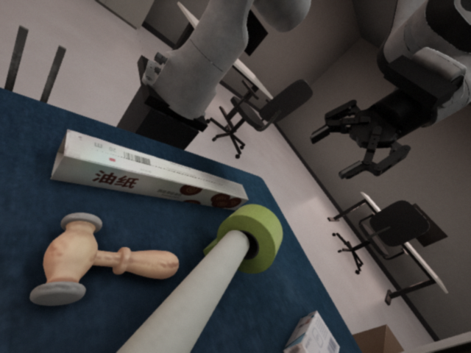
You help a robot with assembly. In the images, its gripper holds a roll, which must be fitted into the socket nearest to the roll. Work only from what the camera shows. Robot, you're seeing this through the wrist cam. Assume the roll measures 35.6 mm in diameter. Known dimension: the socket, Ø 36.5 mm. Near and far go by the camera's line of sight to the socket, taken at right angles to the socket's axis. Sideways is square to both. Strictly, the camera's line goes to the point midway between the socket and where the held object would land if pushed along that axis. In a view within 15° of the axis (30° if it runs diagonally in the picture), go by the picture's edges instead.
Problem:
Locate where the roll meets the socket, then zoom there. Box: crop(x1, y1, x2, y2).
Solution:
crop(150, 180, 280, 310)
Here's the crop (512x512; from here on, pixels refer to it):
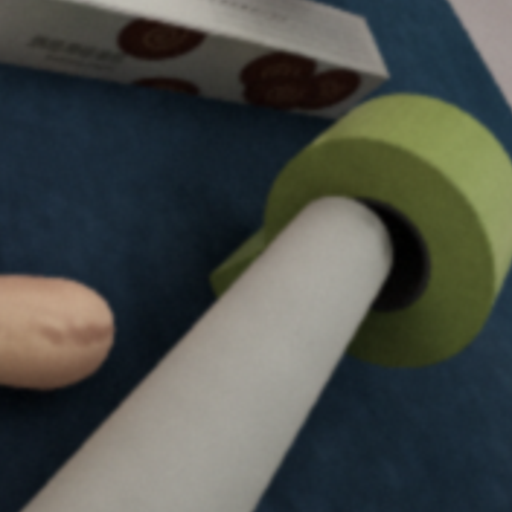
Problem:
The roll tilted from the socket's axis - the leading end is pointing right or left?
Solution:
left
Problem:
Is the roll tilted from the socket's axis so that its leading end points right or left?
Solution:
left
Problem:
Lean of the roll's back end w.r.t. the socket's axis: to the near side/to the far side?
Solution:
near side
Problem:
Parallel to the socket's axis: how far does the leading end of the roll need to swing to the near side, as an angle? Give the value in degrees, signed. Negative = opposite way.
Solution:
5.4
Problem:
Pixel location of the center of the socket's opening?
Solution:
(372, 255)
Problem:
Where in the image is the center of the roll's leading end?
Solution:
(341, 246)
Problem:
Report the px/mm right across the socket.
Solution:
3.1
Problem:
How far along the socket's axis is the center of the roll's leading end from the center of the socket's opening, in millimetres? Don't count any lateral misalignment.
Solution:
3.1 mm
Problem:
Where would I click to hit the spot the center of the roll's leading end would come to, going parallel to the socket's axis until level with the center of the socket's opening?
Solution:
(344, 242)
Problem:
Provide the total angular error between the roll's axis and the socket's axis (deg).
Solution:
5.9
